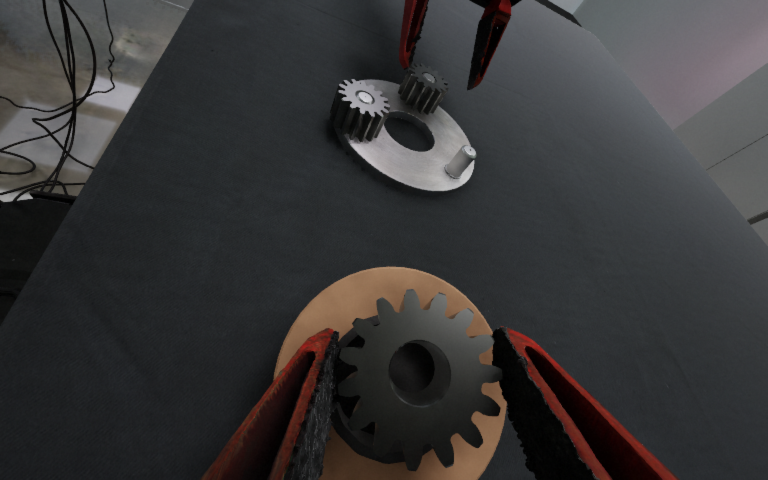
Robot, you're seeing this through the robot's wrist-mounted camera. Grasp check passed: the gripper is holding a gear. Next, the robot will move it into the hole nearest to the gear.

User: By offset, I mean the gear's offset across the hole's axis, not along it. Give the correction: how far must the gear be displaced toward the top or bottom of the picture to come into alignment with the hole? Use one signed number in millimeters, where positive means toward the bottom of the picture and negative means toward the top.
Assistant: +6.8 mm
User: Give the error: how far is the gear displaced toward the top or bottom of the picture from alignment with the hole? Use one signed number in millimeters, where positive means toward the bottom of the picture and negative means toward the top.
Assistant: -6.8 mm
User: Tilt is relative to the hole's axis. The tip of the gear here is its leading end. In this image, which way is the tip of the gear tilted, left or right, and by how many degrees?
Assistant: Right, 6.7 degrees
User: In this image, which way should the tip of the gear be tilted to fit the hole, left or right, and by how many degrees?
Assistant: Left, 6.7 degrees
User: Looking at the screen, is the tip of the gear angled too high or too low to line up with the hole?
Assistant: Too low
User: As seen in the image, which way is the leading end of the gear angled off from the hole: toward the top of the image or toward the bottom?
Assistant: bottom
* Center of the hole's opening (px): [394, 383]
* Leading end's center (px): [411, 366]
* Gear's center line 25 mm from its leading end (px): [419, 372]
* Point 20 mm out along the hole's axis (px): [405, 395]
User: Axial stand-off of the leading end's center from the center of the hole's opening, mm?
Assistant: Hard to tell when looking along the axis: about 2 to 16 mm. A look from the side would help.
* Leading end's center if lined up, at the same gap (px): [400, 389]
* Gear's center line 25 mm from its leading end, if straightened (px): [431, 379]
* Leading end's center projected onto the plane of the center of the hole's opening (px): [404, 362]
